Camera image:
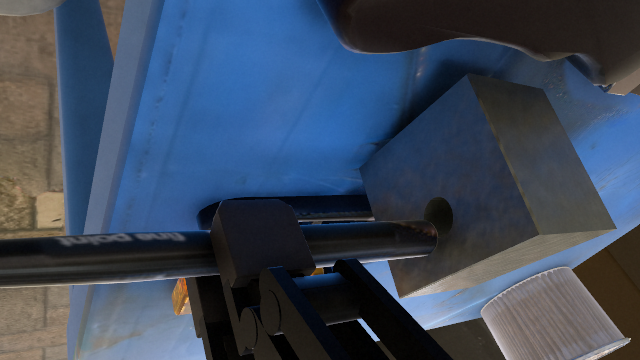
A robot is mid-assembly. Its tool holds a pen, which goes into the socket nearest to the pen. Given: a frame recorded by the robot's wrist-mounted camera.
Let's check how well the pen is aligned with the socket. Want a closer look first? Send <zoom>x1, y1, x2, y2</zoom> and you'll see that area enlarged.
<zoom>300, 110, 490, 300</zoom>
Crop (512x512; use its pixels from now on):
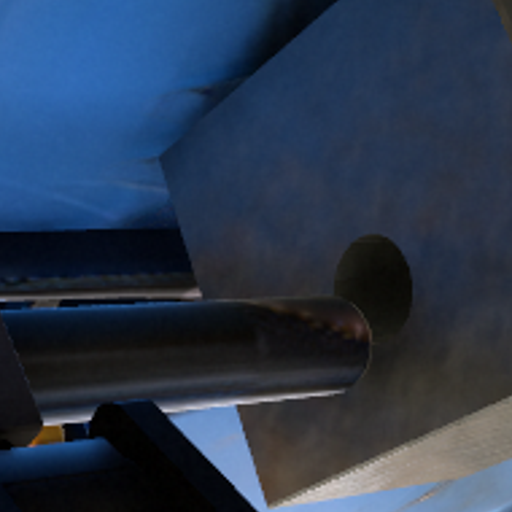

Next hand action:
Move the pen 6.0 mm toward the top of the picture and 2.6 mm to the near side. Then push it straight in.

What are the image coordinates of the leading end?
[343, 343]

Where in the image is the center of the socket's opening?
[371, 288]

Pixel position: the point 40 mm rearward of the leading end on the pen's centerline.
[47, 360]

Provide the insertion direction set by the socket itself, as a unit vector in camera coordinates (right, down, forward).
[0.84, 0.02, 0.55]

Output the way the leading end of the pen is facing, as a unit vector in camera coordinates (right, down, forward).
[0.84, 0.03, 0.55]

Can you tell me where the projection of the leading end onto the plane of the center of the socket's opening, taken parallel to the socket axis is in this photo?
[358, 342]

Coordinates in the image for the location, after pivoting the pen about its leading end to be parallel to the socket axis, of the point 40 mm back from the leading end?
[47, 364]
